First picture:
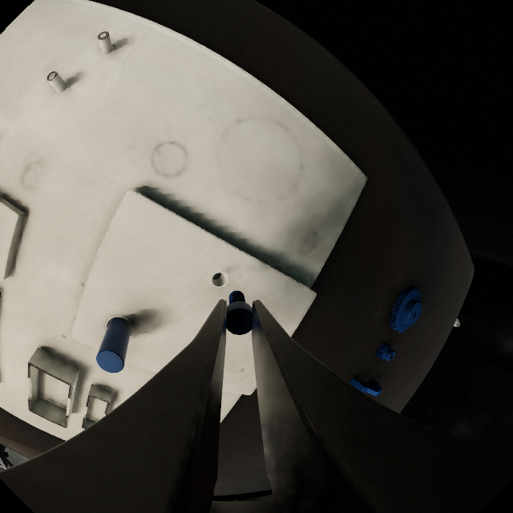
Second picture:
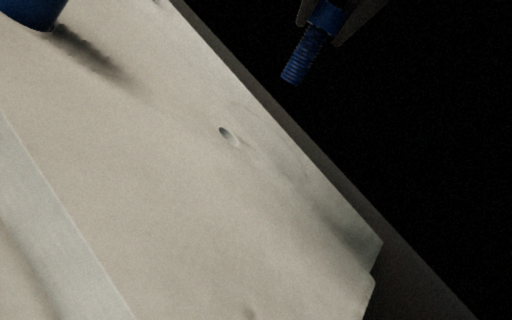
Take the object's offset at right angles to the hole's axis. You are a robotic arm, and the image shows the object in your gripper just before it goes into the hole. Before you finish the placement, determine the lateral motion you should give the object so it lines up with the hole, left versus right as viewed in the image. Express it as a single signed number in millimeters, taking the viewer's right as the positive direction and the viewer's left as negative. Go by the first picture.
-3 mm

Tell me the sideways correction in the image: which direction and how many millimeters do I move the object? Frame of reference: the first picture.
Left, 3 mm

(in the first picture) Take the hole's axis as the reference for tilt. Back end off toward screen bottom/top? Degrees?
Toward screen top, 3°

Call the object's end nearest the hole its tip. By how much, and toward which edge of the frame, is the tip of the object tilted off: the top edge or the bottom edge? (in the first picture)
3° toward the bottom edge

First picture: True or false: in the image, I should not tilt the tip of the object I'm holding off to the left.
False

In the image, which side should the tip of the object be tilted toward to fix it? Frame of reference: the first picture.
Left
